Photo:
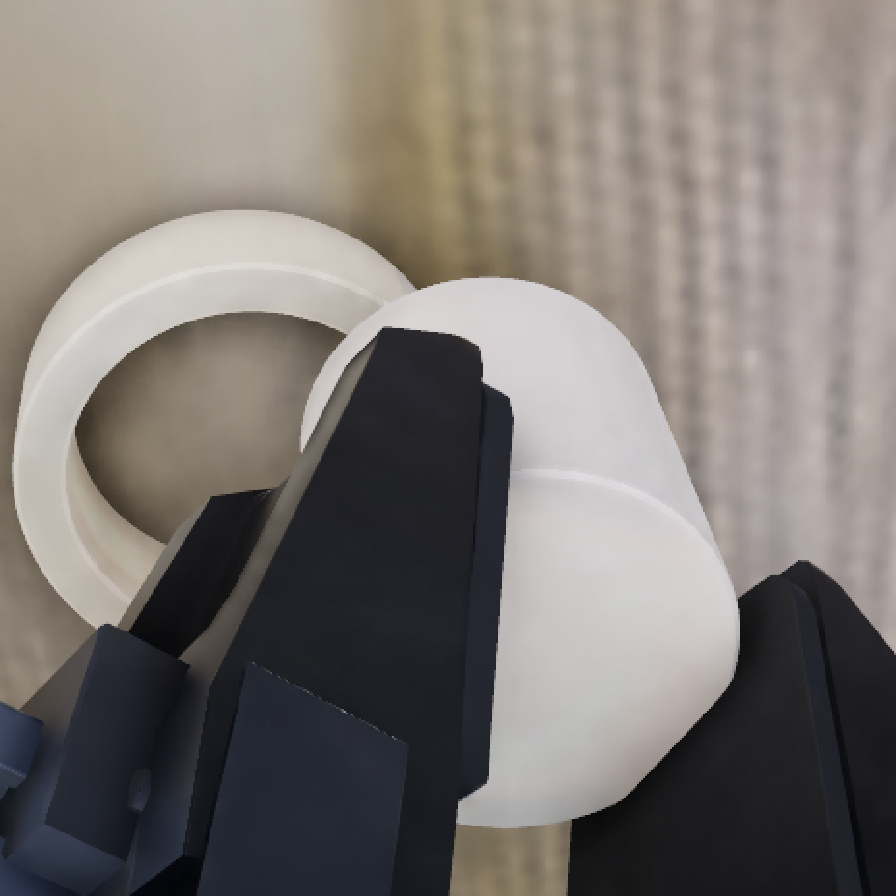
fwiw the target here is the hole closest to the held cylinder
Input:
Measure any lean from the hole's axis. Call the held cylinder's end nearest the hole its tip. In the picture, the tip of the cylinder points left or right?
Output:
right
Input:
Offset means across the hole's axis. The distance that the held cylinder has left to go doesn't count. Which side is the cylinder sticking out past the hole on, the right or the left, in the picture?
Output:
right
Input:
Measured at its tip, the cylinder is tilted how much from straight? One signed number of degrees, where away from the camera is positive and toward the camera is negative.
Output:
-2°
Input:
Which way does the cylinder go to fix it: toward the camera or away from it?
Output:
Away from the camera, 6.7 mm.
